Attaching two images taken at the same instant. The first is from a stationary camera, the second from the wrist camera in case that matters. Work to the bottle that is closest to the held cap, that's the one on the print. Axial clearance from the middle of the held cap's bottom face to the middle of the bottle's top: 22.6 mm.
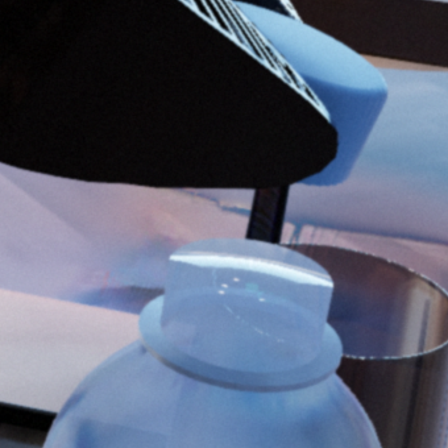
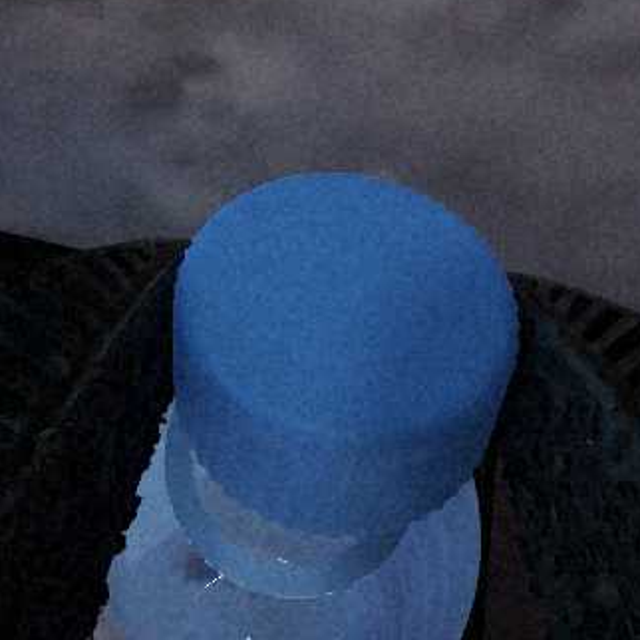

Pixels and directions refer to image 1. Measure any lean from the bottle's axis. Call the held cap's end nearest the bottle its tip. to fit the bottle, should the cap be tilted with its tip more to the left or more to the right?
right

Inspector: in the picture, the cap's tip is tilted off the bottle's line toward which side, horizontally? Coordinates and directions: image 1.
Left

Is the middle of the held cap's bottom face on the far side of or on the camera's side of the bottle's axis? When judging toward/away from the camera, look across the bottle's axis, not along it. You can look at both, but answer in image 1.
camera's side

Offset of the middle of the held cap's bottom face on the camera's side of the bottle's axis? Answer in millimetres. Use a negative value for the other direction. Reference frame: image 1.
+2

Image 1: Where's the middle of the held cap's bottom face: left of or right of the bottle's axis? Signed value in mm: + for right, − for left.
-3

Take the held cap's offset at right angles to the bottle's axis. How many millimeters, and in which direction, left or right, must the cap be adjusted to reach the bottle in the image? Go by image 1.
3 mm, right
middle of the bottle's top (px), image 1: (251, 273)
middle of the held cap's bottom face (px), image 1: (251, 132)
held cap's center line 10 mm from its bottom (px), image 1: (280, 68)
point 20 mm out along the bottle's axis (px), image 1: (272, 149)
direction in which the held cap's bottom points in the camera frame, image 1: [-0.35, 0.81, 0.48]
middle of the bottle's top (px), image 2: (300, 424)
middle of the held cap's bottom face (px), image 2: (332, 381)
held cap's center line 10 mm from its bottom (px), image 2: (343, 314)
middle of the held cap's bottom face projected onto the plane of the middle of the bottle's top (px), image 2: (313, 456)
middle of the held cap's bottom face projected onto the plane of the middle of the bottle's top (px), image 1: (228, 275)

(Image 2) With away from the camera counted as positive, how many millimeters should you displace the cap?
3 mm

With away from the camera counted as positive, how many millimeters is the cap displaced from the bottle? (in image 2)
-3 mm
